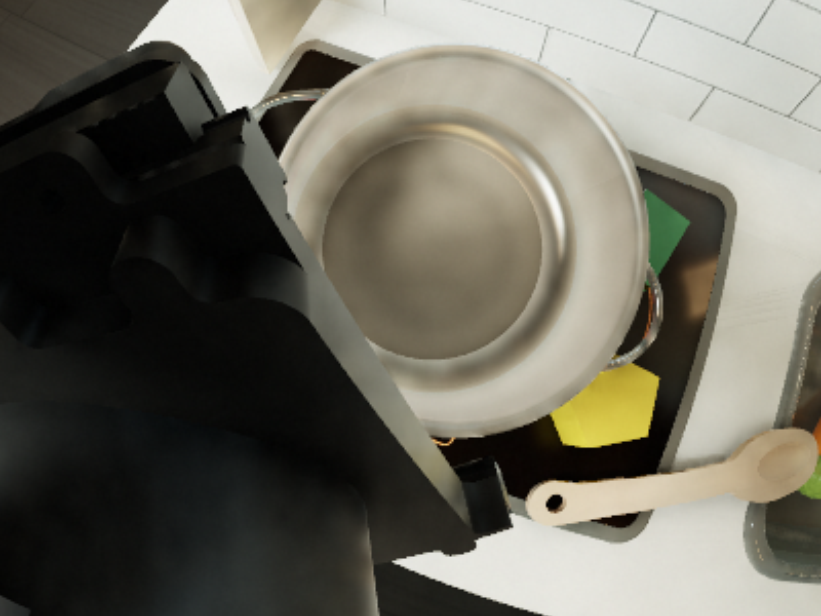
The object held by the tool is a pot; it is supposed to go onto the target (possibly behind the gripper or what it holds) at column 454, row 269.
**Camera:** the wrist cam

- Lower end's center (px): (436, 247)
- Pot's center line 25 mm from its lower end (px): (451, 241)
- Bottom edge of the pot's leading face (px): (437, 376)
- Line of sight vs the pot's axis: 13°
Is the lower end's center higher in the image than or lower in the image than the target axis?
Lower
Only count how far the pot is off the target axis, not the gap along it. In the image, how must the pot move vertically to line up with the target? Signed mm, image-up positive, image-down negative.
+5.1 mm
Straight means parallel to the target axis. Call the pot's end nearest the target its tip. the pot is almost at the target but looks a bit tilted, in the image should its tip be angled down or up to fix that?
its tip should be angled down.
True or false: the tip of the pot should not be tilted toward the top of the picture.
True
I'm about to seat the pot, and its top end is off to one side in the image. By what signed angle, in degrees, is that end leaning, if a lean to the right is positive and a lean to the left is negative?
9°
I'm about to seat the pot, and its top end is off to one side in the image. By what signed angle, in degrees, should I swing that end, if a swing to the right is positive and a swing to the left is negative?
-9°
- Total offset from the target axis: 12.3 mm
